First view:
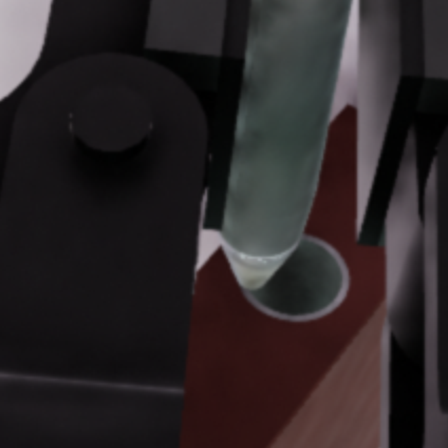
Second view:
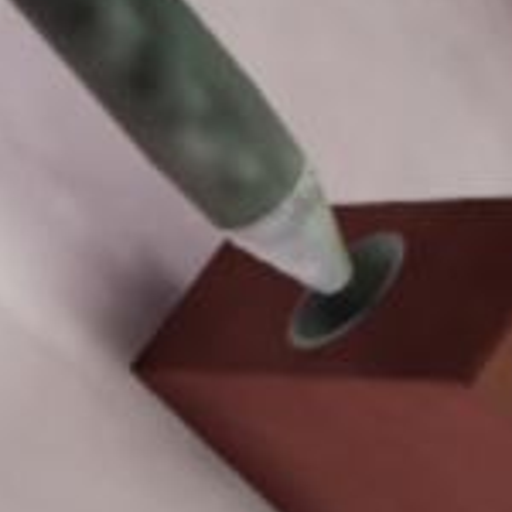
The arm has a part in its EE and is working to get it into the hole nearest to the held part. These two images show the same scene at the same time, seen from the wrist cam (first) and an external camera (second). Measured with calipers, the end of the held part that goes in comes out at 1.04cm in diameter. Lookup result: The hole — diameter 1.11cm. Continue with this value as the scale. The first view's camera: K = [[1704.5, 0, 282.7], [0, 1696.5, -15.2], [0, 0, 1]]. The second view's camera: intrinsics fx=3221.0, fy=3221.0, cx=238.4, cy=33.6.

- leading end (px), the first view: (251, 279)
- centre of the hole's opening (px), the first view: (293, 275)
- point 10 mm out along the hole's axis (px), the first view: (301, 217)
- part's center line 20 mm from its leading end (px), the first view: (268, 167)
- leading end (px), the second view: (339, 282)
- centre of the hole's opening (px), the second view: (345, 289)
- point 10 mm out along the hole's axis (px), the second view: (265, 209)
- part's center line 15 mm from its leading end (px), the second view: (227, 151)
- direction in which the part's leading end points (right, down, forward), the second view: [0.60, 0.72, 0.35]
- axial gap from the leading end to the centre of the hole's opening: 3 mm
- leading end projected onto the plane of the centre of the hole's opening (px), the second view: (367, 310)
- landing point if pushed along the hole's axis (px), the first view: (248, 298)
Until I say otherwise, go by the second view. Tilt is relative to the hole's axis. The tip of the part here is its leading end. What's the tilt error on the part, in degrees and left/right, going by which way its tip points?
4° left
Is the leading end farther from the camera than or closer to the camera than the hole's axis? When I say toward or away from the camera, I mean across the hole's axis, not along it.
closer
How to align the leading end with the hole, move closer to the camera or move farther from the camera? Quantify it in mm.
6 mm farther
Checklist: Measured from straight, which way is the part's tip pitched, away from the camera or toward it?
The tip is pitched 2° away from the camera.
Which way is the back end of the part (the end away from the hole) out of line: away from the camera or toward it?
Toward it
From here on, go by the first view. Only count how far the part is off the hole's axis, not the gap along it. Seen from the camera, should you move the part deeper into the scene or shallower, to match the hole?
Deeper
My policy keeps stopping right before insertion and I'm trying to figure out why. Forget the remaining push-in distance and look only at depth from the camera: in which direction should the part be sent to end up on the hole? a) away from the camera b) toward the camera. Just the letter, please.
a
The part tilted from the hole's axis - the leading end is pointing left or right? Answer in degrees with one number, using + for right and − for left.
-1
